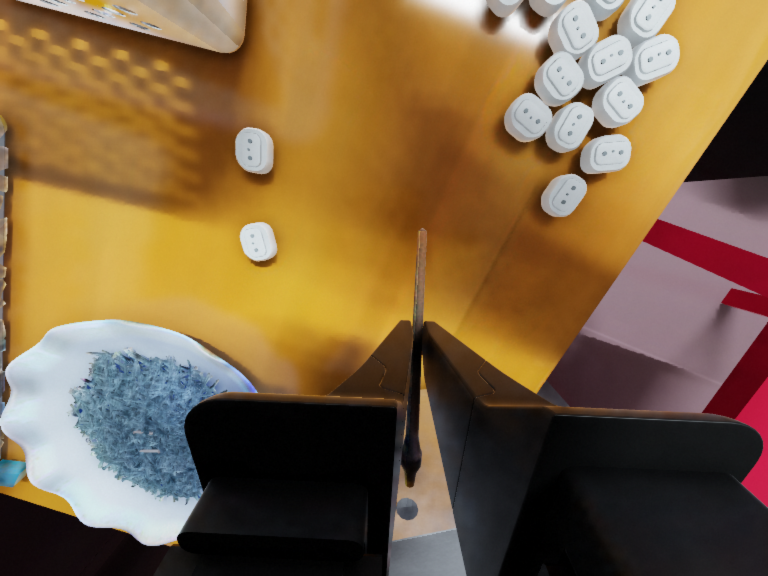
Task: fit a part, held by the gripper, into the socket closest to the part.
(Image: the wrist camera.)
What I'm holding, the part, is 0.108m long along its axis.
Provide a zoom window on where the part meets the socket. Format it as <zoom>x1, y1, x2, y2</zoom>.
<zoom>340, 420, 460, 540</zoom>
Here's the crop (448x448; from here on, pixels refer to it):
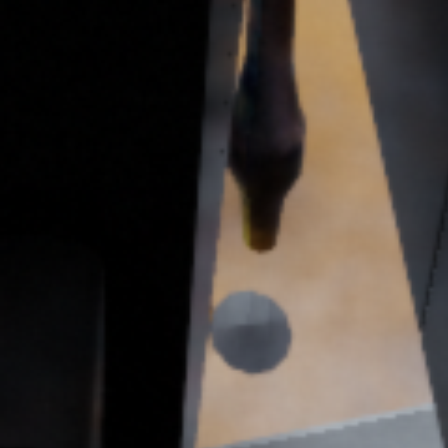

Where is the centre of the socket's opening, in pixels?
(250, 330)

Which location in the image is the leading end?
(260, 237)

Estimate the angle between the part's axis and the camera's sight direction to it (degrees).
44°

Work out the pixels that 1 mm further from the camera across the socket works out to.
8.7

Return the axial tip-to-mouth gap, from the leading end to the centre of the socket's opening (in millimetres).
11.5 mm

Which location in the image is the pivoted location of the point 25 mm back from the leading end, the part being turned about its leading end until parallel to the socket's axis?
(273, 60)

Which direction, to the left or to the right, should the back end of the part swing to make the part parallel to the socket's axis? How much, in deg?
Right, 1°

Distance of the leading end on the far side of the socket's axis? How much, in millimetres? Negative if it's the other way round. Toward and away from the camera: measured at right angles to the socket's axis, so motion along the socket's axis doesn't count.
2.2

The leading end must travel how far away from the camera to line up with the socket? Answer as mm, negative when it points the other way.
-2.2

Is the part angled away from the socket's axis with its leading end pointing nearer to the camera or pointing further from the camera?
Nearer

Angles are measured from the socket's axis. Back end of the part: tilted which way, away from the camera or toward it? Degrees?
Away from the camera, 4°
